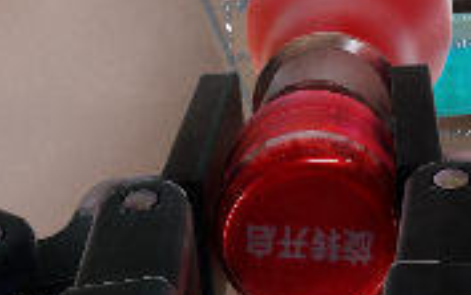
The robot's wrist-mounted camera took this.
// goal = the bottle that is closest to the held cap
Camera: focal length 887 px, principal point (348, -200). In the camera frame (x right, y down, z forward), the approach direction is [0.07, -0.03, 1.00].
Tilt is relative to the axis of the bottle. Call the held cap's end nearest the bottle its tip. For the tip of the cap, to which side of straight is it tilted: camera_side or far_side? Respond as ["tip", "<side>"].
["tip", "camera_side"]

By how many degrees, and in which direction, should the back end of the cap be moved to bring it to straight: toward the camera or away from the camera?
3.6°, toward the camera

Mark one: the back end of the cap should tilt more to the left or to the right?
left

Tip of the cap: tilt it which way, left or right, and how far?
5.2° to the right

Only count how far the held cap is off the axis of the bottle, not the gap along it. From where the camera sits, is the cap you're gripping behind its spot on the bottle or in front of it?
Behind

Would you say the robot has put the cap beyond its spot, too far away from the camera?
Yes
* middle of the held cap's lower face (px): (315, 171)
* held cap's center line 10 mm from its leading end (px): (312, 206)
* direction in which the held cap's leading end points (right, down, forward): [0.00, -0.11, 0.99]
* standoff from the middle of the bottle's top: 4 mm
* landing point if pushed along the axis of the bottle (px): (317, 159)
